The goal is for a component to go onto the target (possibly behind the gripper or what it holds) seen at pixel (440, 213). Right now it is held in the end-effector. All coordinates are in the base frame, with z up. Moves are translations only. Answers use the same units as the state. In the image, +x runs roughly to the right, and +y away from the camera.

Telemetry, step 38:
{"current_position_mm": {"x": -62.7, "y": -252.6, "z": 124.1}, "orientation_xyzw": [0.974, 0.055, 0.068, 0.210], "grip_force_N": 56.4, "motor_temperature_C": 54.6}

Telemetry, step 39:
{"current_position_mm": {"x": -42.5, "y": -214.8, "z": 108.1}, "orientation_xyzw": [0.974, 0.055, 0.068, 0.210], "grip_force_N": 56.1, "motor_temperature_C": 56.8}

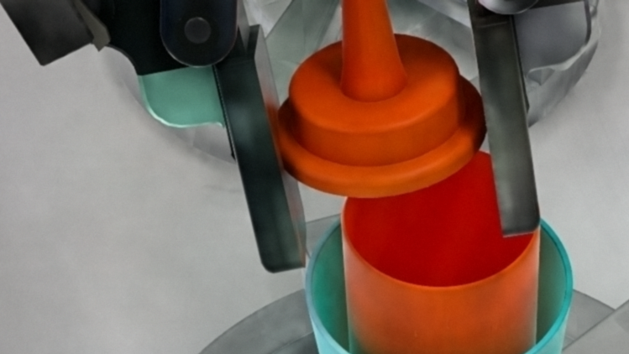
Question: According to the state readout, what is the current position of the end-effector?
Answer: {"x": -42.5, "y": -214.8, "z": 108.1}
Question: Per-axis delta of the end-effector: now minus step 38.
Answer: {"x": 20.2, "y": 37.8, "z": -16.0}
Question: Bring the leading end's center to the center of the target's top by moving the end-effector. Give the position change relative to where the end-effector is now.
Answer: {"x": 9.3, "y": 4.5, "z": -24.5}
